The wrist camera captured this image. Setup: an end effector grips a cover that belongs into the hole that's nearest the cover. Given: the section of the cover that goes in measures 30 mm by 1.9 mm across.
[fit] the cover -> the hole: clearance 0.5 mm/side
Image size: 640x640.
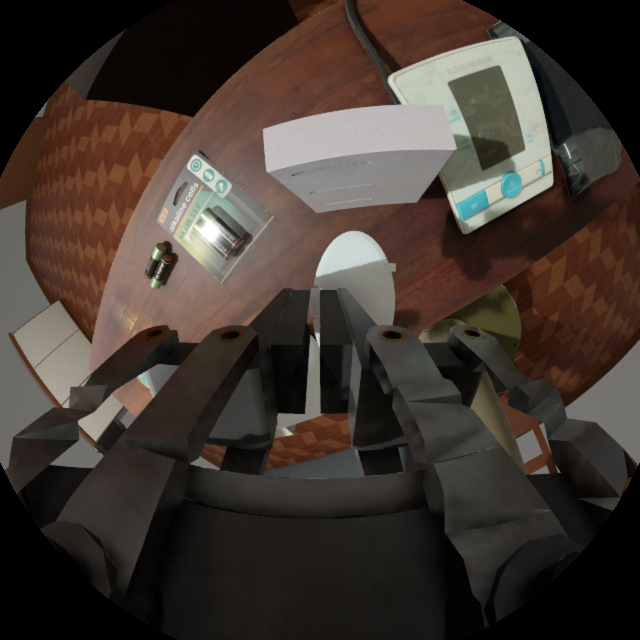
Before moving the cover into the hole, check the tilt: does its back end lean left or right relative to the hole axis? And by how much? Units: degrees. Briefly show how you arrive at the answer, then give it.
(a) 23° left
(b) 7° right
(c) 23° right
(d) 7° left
Leading end at (354, 231)
20 mm back along its center line: (354, 272)
If it were straight, that would be at (359, 272)
The difference has a component of 5.4 px left
At about 2.14 px/mm, that's 5.4 / 2.14 = 2.5 mm
Its back end leans asin(2.5 / 20) = 7° that way, so its leading end points right
So: d

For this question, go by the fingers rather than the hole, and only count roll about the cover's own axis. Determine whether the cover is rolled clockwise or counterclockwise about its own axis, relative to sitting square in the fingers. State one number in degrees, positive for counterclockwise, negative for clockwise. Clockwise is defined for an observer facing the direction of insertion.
7

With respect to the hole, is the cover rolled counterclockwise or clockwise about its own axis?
Clockwise

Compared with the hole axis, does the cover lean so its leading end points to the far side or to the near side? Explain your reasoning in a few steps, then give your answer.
If it were straight, the cover would be seen about 82° from end-on
It's seen about 74° from end-on
Its back end leans 82 - 74 = 8° to the near side, so its leading end points to the far side
So: Far side

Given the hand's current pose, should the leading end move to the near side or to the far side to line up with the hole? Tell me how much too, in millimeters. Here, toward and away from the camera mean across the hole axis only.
Far side, 1.7 mm

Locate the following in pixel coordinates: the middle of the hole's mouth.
(339, 187)

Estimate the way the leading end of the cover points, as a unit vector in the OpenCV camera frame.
[0.02, -0.99, -0.10]

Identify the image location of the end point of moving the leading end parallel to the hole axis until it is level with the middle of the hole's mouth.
(348, 185)
